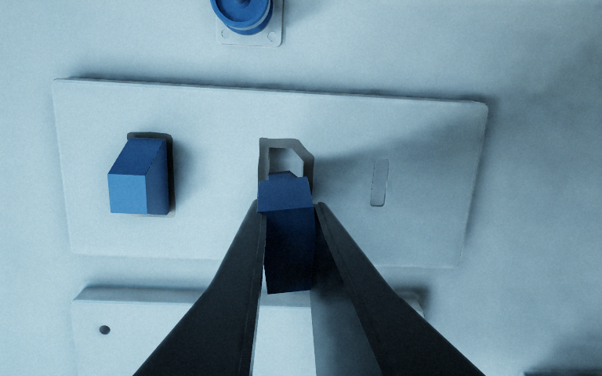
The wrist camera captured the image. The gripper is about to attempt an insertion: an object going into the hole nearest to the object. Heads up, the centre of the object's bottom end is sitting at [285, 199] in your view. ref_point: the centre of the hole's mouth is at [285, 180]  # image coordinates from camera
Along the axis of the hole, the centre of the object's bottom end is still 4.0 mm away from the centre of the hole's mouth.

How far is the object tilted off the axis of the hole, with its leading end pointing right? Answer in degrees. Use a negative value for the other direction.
-2
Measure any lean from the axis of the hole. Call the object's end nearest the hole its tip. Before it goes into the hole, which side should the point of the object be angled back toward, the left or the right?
It should be angled back toward the right.
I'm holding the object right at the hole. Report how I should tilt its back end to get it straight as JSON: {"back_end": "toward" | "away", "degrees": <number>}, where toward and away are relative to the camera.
{"back_end": "toward", "degrees": 7}
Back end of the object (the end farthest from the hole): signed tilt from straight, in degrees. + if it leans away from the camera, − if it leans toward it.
7°
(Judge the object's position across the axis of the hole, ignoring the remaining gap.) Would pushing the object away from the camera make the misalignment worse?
Yes
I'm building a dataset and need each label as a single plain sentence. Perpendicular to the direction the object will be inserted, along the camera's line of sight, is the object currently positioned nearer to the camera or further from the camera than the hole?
It is positioned further from the camera.
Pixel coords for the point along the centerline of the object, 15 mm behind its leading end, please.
[287, 225]
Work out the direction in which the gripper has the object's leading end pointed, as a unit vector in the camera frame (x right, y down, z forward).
[-0.07, -0.41, 0.91]
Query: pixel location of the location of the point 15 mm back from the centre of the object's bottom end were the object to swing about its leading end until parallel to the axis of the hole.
[285, 218]
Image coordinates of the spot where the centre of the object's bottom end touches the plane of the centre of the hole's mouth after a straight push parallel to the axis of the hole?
[285, 194]
